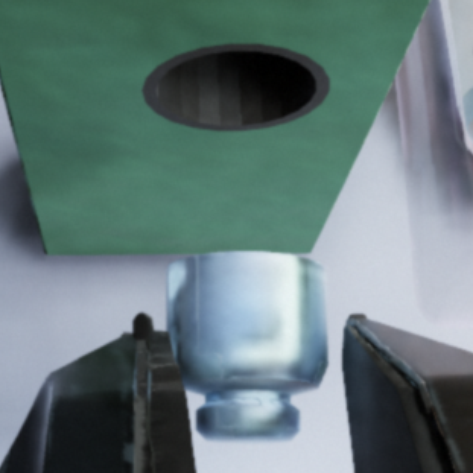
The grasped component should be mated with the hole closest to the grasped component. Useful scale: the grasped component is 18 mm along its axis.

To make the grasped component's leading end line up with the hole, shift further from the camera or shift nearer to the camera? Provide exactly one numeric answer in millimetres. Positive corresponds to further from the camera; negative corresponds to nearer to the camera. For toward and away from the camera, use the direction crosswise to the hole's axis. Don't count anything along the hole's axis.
2
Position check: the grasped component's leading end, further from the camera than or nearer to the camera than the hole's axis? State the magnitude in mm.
2 mm nearer
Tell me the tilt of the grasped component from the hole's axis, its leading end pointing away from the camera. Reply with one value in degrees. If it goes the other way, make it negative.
-4
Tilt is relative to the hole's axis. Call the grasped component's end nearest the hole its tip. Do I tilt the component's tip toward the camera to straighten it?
No.
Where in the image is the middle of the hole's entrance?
[236, 90]
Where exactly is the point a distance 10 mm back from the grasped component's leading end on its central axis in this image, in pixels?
[247, 361]
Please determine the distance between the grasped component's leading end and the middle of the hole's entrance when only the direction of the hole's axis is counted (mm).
23
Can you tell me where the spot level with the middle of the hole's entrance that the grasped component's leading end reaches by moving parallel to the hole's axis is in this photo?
[236, 83]
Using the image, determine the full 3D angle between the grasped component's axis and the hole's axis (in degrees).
4
